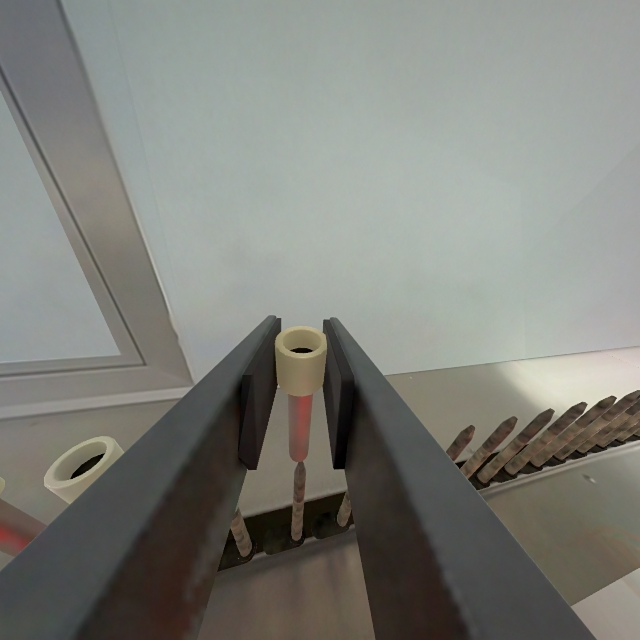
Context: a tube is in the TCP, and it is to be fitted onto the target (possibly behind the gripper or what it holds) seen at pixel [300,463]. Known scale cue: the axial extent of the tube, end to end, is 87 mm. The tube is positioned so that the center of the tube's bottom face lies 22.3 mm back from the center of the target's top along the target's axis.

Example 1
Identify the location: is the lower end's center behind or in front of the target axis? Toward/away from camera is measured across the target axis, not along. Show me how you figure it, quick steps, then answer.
Lower end at [298, 451], target at [300, 463]
Gap along the axis ≈ 22.3 mm
Pushed straight on, it lands at [297, 468]
Its miss has a component of 5.0 px toward the viewer
Scale that way ≈ 1.68 px/mm
Offset = 5.0 / 1.68 = 3.0 mm
Answer: In front
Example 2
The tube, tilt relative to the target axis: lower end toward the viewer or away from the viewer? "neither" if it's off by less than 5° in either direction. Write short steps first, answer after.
If it were straight, the tube would be seen about 26° from end-on
It's seen about 25° from end-on
Its upper end leans 26 - 25 = 1° toward the viewer, so its lower end points away from the viewer
Answer: neither
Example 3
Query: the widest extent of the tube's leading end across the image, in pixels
21
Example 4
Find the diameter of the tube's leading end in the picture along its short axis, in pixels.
19
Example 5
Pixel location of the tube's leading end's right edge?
[308, 451]
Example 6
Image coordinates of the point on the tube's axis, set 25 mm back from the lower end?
[299, 428]
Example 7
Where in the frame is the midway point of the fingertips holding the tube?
[302, 345]
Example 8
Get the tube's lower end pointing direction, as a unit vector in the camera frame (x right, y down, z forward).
[-0.07, 0.86, 0.50]
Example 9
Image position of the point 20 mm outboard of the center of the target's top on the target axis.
[301, 447]
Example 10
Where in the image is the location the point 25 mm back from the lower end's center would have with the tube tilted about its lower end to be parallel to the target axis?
[299, 427]
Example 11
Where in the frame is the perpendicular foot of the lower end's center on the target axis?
[301, 445]
